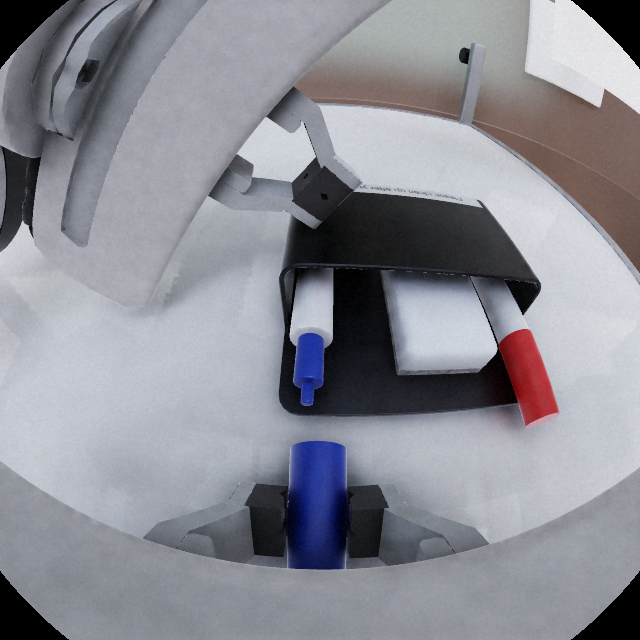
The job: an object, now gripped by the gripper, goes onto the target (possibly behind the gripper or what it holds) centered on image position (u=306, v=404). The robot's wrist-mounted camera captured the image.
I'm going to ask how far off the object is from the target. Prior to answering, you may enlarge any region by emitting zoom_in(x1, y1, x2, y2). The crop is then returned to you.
zoom_in(260, 340, 450, 530)
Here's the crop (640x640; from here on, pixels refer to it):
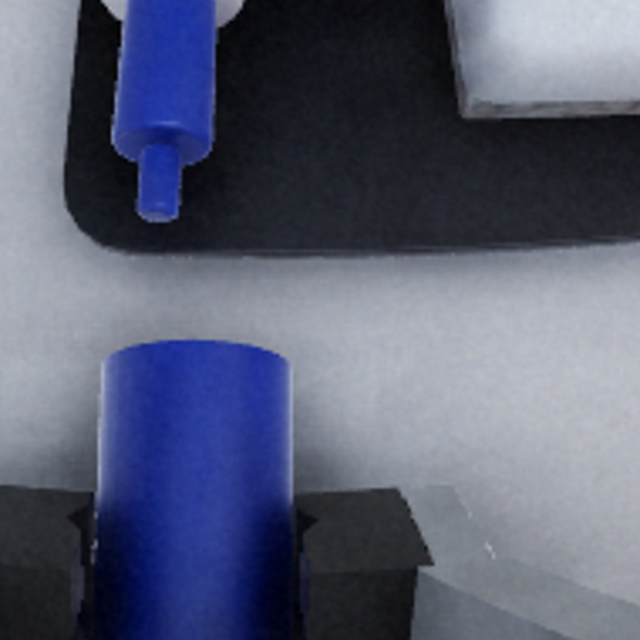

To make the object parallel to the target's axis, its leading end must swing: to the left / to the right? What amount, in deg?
0°

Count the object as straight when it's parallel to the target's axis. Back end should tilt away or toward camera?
away

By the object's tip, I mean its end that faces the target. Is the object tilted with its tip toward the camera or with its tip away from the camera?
It's tilted 7° with its tip away from the camera.

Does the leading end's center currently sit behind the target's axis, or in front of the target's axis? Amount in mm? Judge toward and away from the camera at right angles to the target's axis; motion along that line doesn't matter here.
behind, 1.9 mm
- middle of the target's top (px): (157, 217)
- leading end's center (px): (196, 371)
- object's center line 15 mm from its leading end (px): (194, 515)
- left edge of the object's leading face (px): (101, 368)
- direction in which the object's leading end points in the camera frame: [0.01, -0.70, 0.71]
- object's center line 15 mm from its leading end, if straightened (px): (193, 517)
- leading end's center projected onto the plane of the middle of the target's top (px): (200, 225)
